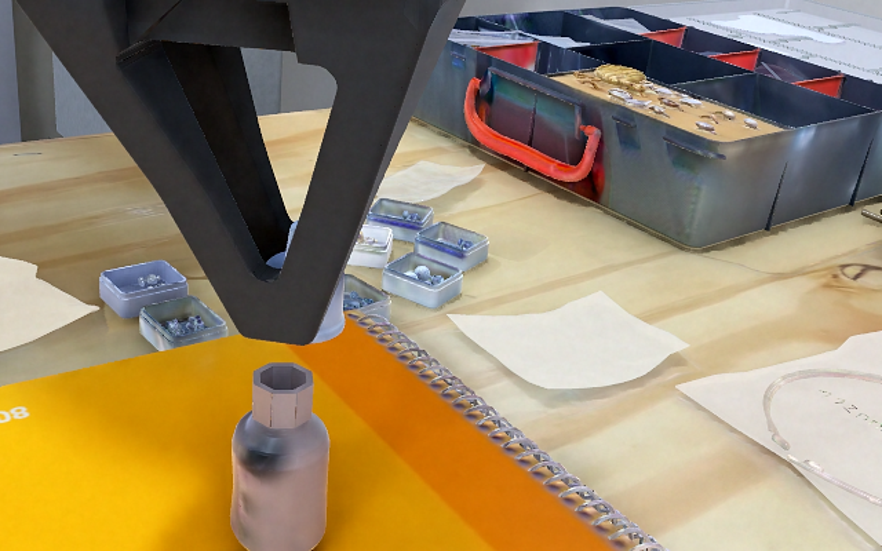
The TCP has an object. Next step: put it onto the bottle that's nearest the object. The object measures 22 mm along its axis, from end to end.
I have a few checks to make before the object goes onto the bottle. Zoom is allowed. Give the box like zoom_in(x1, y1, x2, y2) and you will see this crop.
zoom_in(230, 270, 380, 420)
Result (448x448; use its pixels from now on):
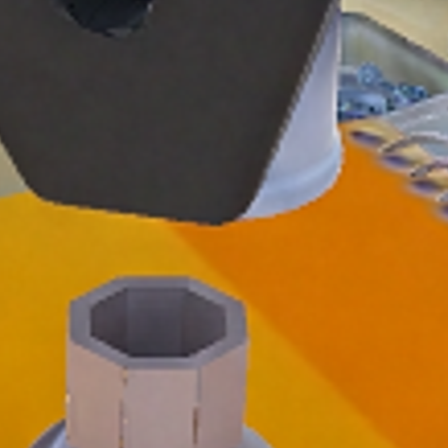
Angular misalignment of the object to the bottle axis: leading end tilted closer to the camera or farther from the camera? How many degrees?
0°
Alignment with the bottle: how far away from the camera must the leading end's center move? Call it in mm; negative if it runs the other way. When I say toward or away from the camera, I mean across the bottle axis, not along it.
-0.8
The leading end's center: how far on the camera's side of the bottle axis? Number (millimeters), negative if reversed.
-0.8
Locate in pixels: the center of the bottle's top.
[159, 321]
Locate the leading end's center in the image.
[212, 162]
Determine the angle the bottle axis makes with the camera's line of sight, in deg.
59
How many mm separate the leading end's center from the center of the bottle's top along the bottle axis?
12.1 mm
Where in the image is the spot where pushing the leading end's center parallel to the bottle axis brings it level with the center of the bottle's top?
[204, 317]
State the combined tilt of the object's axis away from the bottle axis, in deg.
0
